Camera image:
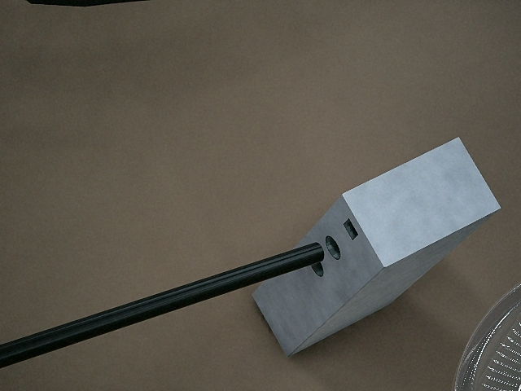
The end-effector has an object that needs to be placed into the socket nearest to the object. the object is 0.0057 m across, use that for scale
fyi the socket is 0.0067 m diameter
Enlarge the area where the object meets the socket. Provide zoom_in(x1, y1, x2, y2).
zoom_in(210, 200, 360, 350)
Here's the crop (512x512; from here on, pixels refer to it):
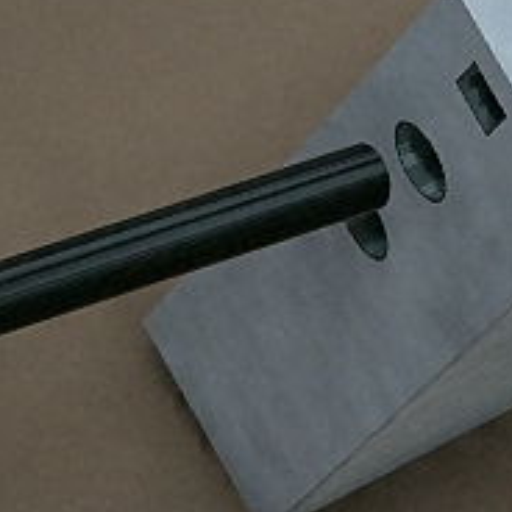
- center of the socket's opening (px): (420, 161)
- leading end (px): (369, 176)
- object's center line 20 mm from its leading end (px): (177, 239)
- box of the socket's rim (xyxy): [397, 124, 443, 198]
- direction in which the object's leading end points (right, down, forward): [0.80, -0.24, 0.55]
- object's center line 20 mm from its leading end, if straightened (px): (169, 275)
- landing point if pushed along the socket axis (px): (402, 159)

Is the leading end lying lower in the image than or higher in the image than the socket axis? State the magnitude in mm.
0.8 mm higher

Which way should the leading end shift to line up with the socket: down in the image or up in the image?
down

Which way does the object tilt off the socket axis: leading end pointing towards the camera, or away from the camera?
away

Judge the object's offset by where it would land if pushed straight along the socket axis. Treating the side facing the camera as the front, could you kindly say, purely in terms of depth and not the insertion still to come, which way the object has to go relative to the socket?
Toward the front

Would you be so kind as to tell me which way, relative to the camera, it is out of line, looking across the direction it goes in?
Away from the camera
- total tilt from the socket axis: 13°
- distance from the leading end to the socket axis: 3.1 mm
